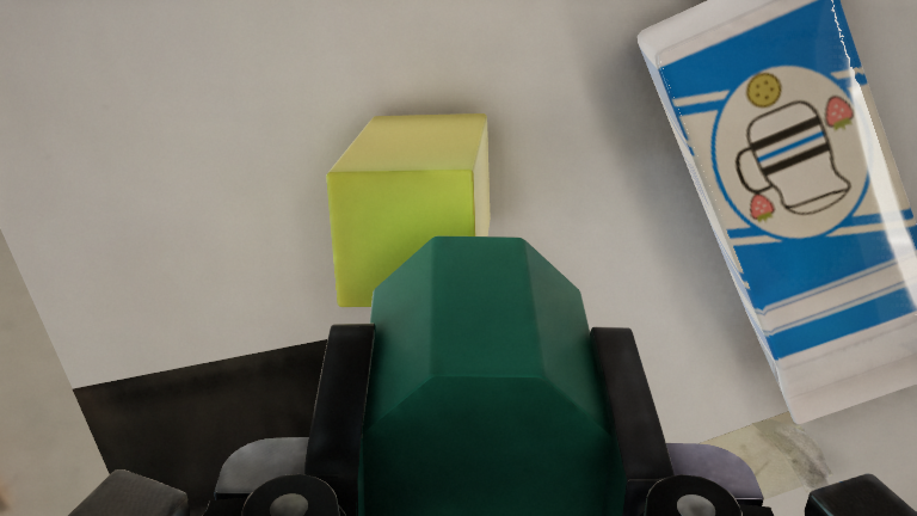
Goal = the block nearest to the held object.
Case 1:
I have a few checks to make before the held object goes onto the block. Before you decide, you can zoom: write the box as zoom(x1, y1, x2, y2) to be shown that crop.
zoom(220, 16, 720, 516)
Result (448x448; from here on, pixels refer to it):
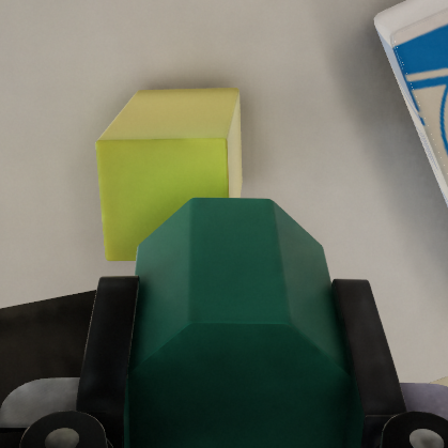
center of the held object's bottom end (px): (230,277)
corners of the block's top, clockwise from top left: (93,140), (227,137), (231,262), (103,262)
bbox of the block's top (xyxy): [93, 137, 231, 262]
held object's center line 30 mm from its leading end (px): (236,376)
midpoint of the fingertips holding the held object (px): (233,308)
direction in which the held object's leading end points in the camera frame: [-0.02, -0.51, 0.86]
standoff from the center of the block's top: 22.5 mm
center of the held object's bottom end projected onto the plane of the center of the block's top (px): (236,238)
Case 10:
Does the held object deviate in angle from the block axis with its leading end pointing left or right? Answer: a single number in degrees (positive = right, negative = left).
-8
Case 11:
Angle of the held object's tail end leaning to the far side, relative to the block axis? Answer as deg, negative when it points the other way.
10
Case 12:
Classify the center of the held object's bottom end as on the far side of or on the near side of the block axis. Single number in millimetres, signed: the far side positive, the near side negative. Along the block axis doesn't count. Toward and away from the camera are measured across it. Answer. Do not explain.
3.9
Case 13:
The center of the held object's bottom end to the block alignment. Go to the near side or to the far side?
near side
